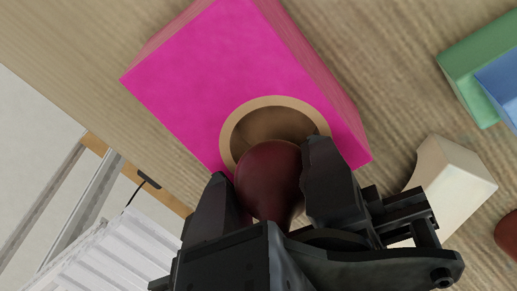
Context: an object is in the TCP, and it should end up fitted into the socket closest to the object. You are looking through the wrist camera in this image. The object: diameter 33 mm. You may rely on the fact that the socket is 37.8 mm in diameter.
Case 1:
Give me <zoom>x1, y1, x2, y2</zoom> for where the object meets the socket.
<zoom>190, 90, 370, 270</zoom>
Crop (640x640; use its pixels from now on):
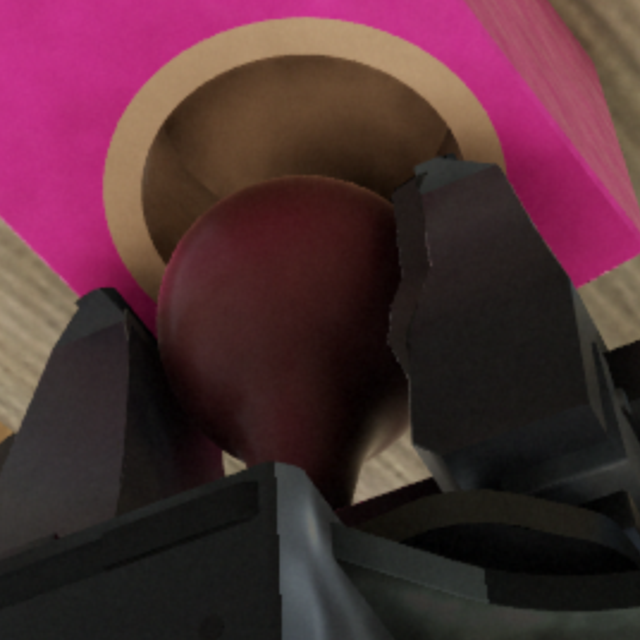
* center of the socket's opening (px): (304, 200)
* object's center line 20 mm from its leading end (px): (303, 384)
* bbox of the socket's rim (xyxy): [142, 54, 468, 330]
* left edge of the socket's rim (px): (141, 197)
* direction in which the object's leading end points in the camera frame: [0.03, -0.53, 0.85]
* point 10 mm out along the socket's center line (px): (303, 249)
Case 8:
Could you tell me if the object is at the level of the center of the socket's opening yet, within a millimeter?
no
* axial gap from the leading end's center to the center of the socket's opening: 2.9 mm
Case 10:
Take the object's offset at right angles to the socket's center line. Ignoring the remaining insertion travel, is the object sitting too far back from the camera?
Yes.
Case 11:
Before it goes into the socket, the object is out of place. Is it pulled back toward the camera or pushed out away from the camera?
Pushed out
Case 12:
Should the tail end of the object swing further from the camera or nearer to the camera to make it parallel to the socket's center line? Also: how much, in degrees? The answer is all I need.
1° further
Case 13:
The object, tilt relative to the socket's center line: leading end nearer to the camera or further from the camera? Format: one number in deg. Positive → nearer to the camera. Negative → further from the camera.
-1
